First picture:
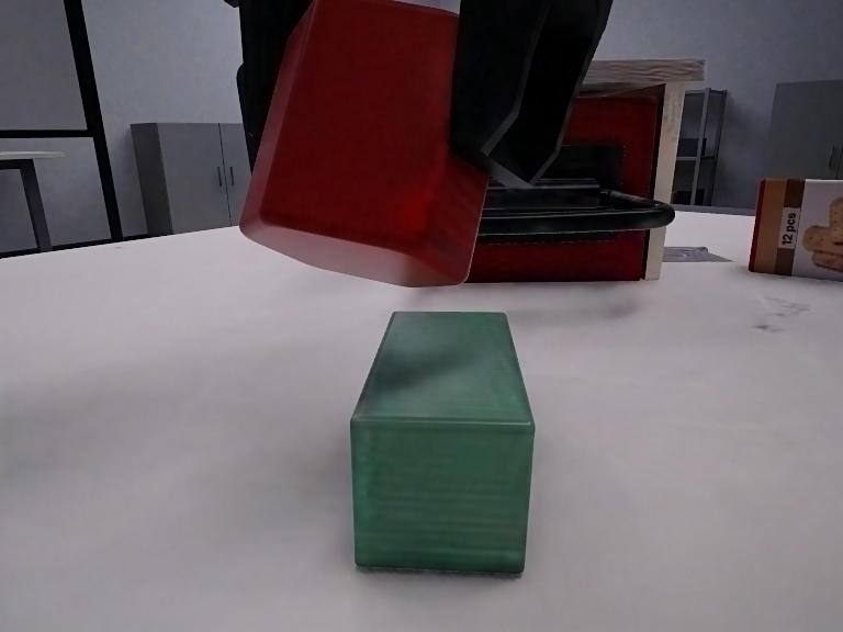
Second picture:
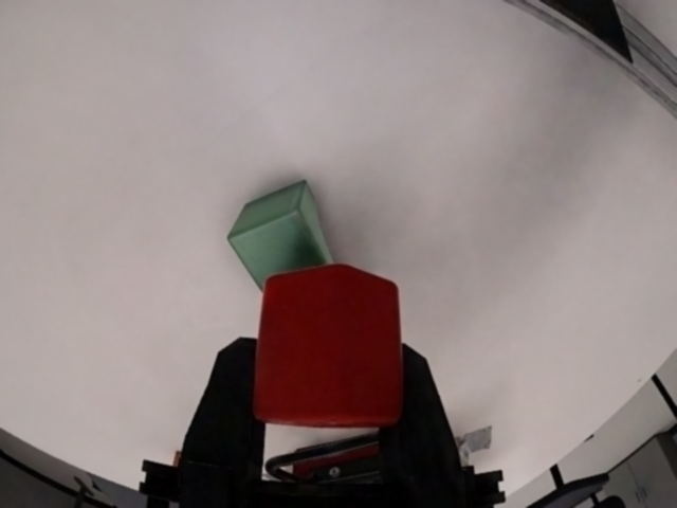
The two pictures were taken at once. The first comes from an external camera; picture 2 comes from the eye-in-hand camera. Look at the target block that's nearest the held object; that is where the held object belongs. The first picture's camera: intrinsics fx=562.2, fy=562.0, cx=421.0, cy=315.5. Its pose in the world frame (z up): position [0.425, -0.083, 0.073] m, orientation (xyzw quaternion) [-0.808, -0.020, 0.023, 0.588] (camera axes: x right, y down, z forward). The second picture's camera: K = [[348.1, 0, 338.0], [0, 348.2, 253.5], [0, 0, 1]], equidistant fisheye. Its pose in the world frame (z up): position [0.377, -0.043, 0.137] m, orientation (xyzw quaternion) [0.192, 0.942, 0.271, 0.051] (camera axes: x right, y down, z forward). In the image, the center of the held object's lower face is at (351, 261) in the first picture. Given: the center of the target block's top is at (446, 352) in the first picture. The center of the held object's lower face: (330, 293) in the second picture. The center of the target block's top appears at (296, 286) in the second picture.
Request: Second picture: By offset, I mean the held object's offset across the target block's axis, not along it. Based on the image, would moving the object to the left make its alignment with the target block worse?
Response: No
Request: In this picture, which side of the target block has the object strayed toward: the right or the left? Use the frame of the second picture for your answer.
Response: It has strayed toward the right.
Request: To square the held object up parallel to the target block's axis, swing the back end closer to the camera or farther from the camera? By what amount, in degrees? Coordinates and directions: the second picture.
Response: Closer, 27°
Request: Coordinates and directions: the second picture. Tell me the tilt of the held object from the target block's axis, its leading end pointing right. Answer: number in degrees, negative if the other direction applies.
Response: -1
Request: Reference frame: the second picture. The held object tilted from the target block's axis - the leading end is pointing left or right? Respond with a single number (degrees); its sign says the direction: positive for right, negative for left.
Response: -1
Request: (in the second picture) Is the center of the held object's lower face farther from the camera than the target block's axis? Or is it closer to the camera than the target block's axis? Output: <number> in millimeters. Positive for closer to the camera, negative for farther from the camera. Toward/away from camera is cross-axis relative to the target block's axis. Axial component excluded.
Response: +15
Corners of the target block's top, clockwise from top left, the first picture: (390, 309), (506, 310), (538, 423), (348, 420)
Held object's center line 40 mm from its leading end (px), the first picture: (398, 65)
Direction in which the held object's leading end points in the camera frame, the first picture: [-0.21, 0.97, -0.11]
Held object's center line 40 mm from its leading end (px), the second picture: (326, 422)
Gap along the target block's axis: 21 mm
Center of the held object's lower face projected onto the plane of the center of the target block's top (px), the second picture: (331, 257)
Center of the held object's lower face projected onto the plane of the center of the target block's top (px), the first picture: (357, 364)
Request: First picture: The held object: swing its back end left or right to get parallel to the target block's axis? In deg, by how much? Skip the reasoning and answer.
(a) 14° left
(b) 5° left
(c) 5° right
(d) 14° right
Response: a
